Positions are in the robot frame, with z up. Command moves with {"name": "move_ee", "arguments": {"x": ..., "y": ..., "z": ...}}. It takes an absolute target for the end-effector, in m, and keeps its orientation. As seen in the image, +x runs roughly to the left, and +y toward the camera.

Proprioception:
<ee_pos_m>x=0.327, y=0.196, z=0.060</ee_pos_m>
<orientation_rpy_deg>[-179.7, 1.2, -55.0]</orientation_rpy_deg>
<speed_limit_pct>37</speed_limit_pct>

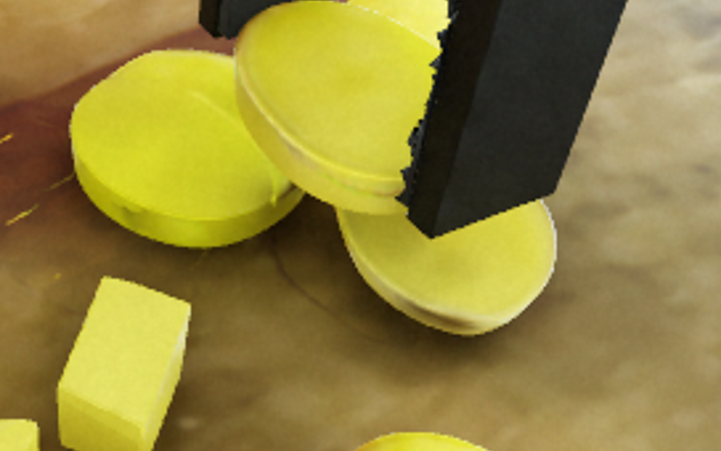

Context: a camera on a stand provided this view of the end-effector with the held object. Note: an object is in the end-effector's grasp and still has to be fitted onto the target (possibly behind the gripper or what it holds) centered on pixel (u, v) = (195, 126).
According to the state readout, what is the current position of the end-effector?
x=0.327, y=0.196, z=0.060
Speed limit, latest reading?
37%
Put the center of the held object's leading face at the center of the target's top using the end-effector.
{"name": "move_ee", "arguments": {"x": 0.356, "y": 0.177, "z": 0.040}}
